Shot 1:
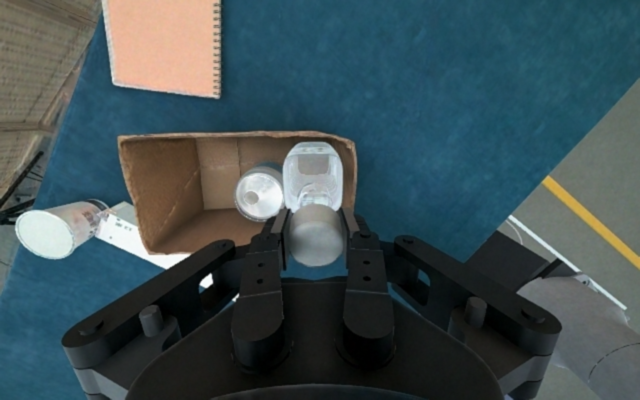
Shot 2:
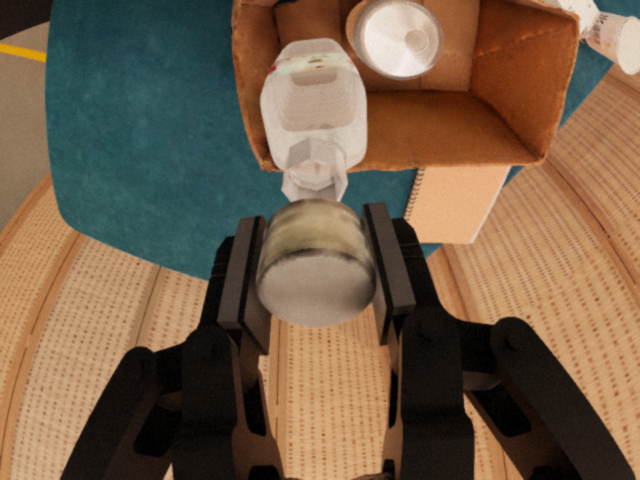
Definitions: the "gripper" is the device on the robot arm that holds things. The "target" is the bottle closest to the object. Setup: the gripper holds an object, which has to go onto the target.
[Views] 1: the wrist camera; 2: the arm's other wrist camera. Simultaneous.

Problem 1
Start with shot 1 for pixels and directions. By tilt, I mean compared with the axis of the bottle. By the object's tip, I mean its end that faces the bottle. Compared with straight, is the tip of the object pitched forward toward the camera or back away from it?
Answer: The tip is pitched forward toward the camera.

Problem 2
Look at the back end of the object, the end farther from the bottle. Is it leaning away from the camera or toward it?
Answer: Away

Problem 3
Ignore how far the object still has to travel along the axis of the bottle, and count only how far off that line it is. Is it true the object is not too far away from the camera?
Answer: No

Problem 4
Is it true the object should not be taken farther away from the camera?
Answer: Yes

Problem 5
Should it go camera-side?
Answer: Yes.
